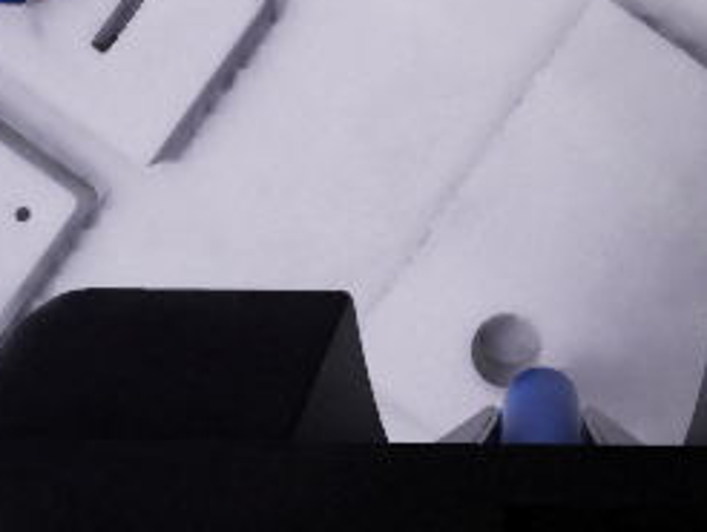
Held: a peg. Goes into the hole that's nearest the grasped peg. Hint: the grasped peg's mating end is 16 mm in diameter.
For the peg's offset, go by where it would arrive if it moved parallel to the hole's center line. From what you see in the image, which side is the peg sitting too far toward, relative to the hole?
The right
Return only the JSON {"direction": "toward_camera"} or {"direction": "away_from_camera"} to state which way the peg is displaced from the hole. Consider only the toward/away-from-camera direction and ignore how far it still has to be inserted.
{"direction": "away_from_camera"}
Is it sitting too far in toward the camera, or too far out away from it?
Too far out away from it
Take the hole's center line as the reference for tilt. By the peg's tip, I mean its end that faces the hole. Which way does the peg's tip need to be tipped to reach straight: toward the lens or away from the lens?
Toward the lens, by 6°.
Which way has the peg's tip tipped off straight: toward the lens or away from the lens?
Away from the lens, by 6°.
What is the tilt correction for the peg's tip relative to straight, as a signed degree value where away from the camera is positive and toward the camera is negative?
-6°
